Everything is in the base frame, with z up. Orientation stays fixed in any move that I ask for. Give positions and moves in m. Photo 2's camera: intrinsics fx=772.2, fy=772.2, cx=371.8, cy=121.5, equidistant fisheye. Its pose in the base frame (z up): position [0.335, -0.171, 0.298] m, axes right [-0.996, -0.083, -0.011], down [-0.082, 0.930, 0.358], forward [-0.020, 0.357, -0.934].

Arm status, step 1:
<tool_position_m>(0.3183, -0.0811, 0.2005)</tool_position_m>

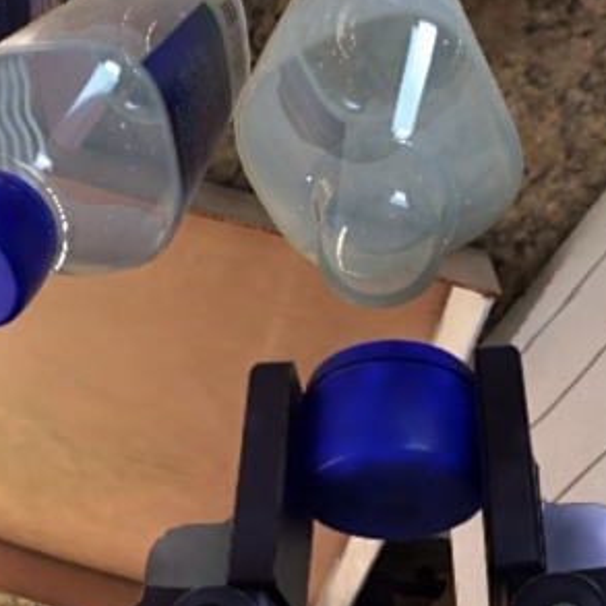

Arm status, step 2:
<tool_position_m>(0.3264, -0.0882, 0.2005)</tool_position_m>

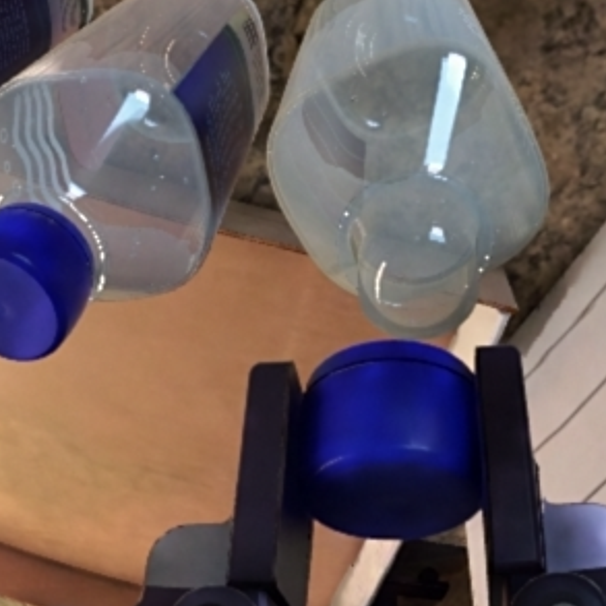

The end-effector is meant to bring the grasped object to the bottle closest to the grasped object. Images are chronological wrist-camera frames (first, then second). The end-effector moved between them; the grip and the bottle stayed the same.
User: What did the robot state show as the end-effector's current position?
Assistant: (0.3264, -0.0882, 0.2005)

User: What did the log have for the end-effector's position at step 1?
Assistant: (0.3183, -0.0811, 0.2005)

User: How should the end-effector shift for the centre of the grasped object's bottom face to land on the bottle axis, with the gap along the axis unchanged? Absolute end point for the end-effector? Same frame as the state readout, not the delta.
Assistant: (0.3216, -0.0929, 0.2005)
